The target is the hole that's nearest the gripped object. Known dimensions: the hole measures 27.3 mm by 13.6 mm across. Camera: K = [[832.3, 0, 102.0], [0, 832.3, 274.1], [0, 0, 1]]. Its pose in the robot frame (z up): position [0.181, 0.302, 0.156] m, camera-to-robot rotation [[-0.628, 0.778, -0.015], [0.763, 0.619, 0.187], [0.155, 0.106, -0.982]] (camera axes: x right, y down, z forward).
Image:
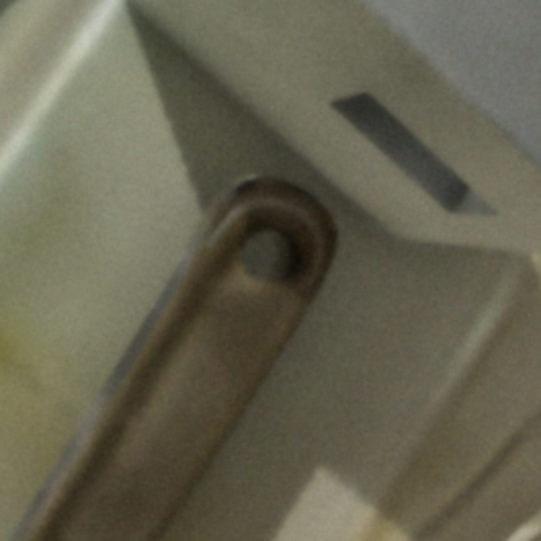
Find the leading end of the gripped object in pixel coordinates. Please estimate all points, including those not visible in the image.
[299, 190]

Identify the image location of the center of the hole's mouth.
[411, 157]

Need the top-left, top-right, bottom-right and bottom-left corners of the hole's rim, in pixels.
[327, 102], [367, 91], [501, 215], [449, 213]

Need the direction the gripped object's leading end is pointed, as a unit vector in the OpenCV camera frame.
[0.54, -0.84, -0.01]

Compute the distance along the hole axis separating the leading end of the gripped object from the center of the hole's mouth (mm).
11

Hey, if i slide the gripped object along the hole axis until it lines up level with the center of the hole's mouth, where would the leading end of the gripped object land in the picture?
[340, 139]

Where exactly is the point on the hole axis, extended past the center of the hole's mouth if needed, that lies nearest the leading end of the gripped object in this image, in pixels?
[365, 214]

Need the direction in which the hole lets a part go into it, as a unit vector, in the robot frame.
[-1.00, 0.00, 0.00]

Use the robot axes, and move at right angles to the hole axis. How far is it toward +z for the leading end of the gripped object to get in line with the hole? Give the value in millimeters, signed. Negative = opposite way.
+16

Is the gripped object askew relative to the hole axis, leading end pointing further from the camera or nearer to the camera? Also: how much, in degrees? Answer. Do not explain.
3° nearer

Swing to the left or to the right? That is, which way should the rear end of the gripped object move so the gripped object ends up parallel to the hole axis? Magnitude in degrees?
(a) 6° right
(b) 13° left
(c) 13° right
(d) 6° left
d

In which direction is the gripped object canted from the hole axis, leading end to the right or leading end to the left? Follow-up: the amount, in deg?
6° left

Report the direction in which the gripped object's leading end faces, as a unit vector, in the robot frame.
[-0.99, -0.11, 0.01]

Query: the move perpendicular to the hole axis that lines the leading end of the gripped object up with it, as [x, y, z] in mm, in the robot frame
[0.0, 5.3, 15.8]

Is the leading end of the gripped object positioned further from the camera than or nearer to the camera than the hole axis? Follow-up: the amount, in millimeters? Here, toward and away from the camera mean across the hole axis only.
13 mm further
